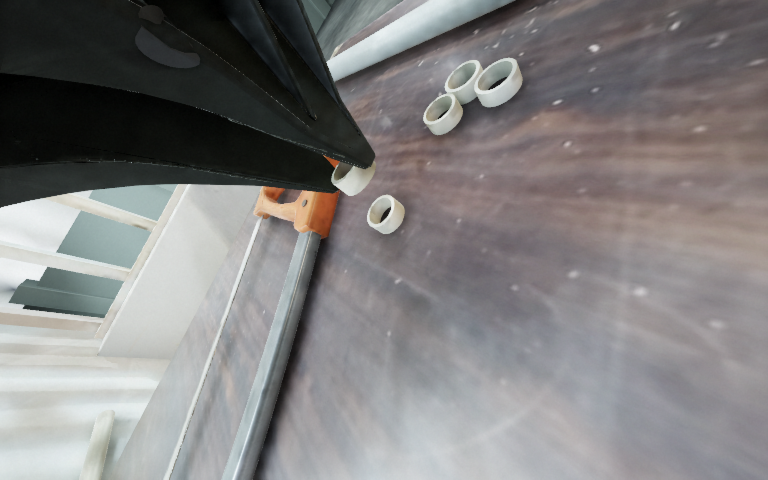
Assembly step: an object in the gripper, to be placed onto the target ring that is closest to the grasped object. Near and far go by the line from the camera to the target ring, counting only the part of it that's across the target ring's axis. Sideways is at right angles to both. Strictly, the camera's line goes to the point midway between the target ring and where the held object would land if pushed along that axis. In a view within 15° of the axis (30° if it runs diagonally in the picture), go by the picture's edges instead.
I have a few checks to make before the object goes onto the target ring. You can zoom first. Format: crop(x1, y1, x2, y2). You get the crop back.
crop(350, 120, 480, 250)
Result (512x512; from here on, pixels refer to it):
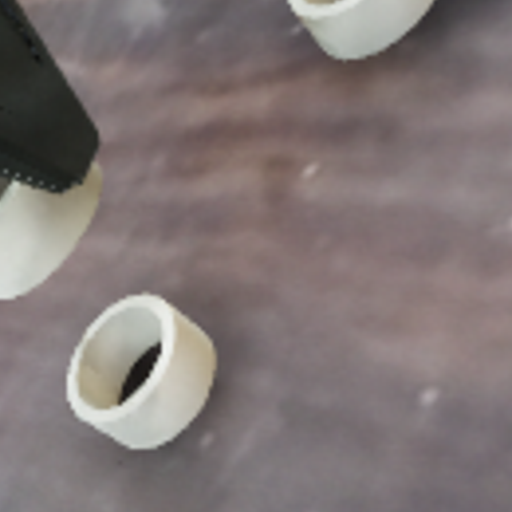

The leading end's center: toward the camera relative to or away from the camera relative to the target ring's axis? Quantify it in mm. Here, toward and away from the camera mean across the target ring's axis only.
4.7 mm toward

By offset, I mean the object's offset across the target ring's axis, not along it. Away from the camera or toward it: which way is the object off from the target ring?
toward

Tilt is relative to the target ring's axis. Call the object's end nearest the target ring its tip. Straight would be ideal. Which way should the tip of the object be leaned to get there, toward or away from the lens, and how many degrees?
Away from the lens, 6°

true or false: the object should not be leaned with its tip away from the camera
false

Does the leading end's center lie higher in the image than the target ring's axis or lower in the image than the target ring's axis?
Higher

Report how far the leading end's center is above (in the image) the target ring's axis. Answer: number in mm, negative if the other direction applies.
8.0
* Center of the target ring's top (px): (118, 357)
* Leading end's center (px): (42, 230)
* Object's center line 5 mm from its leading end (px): (13, 205)
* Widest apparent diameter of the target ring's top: 144 px
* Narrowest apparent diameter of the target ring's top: 87 px
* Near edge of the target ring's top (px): (155, 385)
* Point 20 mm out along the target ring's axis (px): (20, 290)
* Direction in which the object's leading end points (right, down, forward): [0.67, 0.46, 0.59]

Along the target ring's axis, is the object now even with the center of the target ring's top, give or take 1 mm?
No
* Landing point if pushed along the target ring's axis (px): (166, 323)
